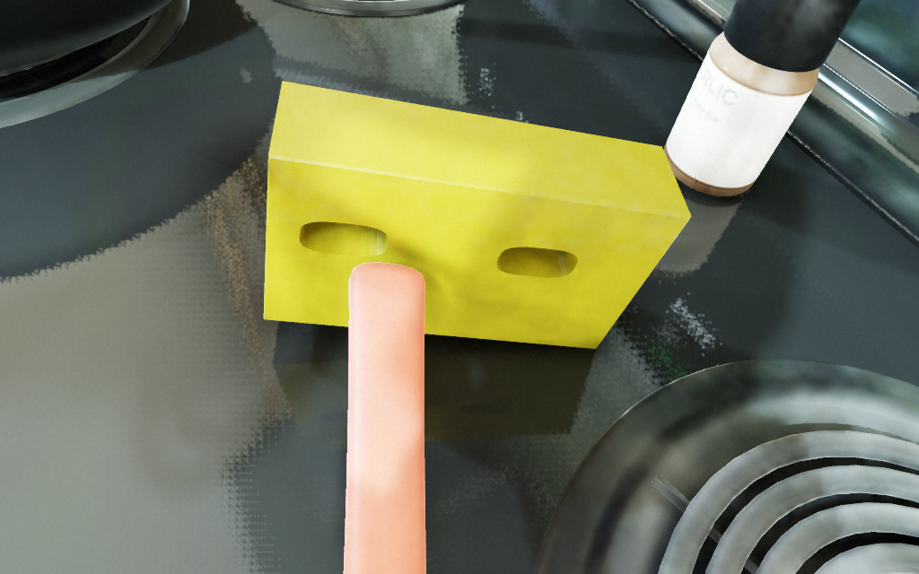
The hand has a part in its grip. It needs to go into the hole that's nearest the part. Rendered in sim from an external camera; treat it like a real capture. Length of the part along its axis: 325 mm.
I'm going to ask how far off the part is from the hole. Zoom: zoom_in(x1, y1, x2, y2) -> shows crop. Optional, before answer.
zoom_in(160, 180, 520, 540)
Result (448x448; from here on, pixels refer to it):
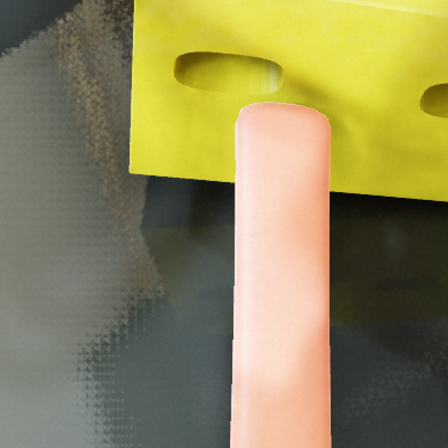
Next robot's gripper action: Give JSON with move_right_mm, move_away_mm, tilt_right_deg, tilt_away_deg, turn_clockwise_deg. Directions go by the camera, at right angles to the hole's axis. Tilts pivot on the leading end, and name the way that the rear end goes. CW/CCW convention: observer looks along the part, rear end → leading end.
{"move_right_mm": -11.9, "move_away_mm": -4.6, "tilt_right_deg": 0, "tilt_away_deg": 3, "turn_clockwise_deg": 0}
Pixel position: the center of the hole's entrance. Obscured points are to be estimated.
[229, 73]
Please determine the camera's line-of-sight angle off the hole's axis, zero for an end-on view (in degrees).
46°
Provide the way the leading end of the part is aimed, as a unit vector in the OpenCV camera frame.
[-0.07, -0.73, 0.68]
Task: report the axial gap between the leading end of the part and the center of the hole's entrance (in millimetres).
5.6 mm
